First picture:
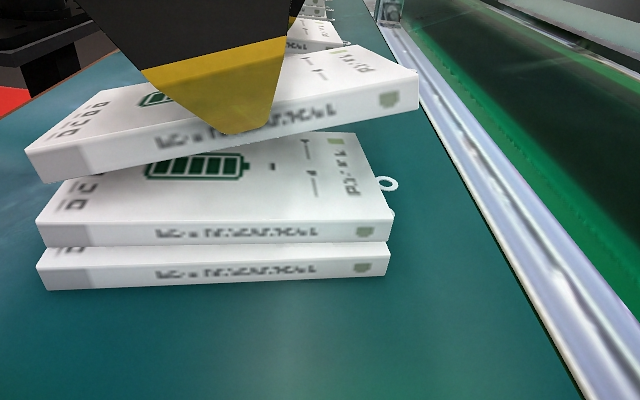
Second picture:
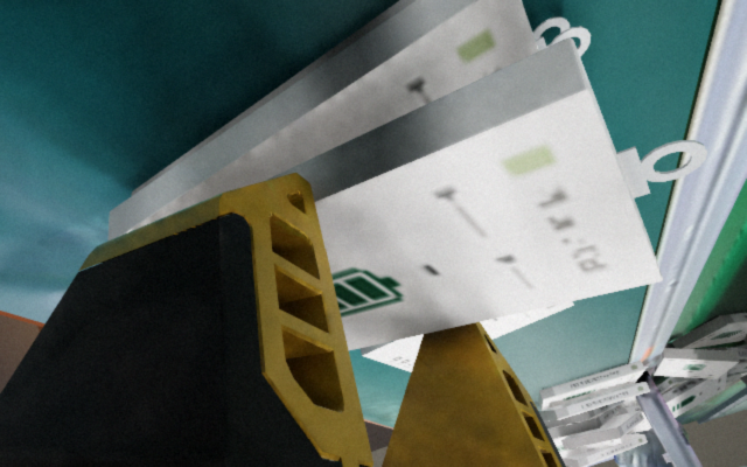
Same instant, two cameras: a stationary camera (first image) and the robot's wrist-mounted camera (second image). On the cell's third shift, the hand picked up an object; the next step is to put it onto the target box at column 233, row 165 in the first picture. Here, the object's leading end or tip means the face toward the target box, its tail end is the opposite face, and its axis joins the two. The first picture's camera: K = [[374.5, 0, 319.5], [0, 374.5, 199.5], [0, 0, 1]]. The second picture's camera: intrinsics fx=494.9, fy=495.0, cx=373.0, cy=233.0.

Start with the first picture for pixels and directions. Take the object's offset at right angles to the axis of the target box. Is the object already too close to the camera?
No
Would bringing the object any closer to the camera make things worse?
No
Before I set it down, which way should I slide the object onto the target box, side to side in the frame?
Left
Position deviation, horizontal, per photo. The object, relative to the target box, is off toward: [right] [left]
Right
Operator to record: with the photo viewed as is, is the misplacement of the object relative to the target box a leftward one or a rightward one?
Rightward
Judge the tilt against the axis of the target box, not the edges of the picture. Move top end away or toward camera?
toward
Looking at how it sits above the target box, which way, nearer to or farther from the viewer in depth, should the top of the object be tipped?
Toward the viewer
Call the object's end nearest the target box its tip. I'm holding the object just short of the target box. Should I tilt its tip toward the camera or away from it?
Away from the camera.
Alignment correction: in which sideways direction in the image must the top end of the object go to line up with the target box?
Right
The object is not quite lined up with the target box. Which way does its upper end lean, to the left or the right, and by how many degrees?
To the left, 12°
